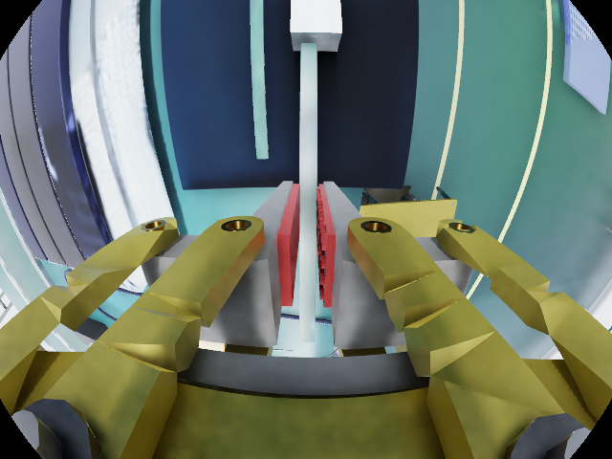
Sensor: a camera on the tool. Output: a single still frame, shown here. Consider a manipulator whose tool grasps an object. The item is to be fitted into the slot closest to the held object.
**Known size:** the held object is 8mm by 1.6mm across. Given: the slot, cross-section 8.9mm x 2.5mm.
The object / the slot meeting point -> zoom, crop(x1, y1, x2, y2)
crop(240, 20, 340, 120)
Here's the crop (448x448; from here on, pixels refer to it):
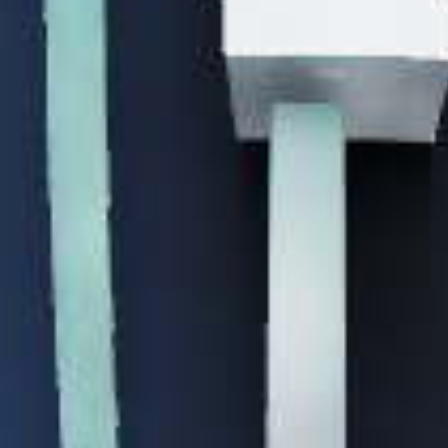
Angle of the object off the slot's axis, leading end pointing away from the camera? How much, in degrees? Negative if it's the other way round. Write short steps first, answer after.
If it were straight, the object would be seen about 61° from end-on
It's seen about 54° from end-on
Its tail end leans 61 - 54 = 7° nearer to the camera, so its leading end points further from the camera
So: 7
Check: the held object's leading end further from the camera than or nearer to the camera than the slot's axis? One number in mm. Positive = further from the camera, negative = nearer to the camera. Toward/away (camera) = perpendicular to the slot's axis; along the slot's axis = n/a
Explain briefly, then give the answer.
Leading end at (307,107), slot at (309,72)
Gap along the axis ≈ 2.1 mm
Pushed straight in, it lands at (307,92)
Its miss has a component of 19.6 px further from the camera
Scale that way ≈ 4.08 px/mm
Offset = 19.6 / 4.08 = 4.8 mm
So: 4.8
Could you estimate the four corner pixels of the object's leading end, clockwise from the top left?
(271,103), (343,104), (342,112), (271,110)
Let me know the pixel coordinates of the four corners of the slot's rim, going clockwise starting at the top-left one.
(268,67), (350,67), (349,78), (268,78)
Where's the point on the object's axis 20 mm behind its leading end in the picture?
(306,250)
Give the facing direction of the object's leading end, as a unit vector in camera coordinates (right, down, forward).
[0.01, -0.99, -0.14]
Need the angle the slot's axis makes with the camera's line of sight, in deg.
60 deg
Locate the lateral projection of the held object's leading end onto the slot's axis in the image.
(309,88)
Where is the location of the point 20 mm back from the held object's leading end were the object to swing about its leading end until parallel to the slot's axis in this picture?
(307,259)
